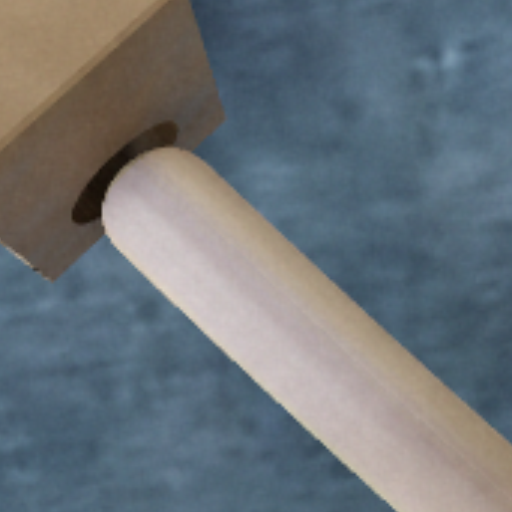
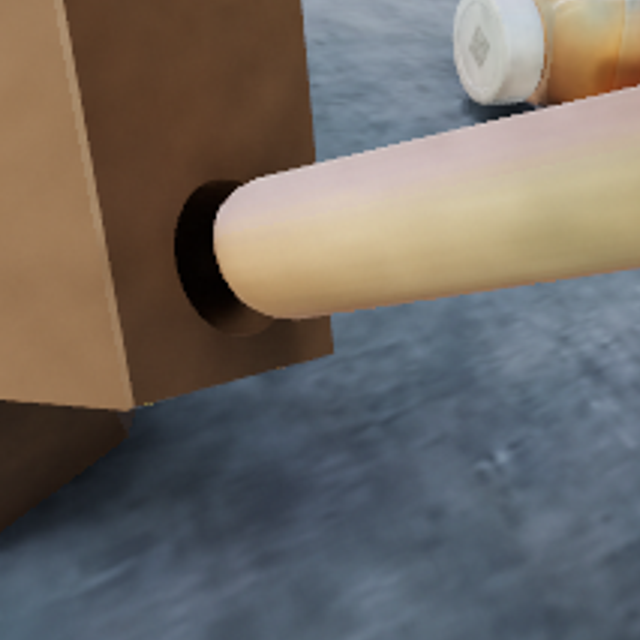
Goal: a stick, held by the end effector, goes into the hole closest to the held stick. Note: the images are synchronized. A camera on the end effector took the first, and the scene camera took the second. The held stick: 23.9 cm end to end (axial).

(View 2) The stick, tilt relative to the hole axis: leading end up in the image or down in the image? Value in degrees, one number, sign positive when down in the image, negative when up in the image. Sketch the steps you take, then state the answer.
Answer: Leading end at x=249, y=256
30 mm back along its center line: x=496, y=210
If it were straight, that would be at x=499, y=255
The difference has a component of 45.3 px up in the image
At about 10.63 px/mm, that's 45.3 / 10.63 = 4.3 mm
Its rear end leans asin(4.3 / 30) = 8° that way, so its leading end points down in the image
Answer: 8
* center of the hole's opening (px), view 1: x=126, y=173
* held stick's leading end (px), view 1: x=134, y=179
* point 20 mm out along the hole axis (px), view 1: x=242, y=281
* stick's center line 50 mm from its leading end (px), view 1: x=427, y=443
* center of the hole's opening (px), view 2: x=240, y=259
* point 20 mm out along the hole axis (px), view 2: x=397, y=258
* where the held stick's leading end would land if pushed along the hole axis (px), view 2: x=240, y=256
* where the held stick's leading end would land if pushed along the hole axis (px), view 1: x=126, y=172
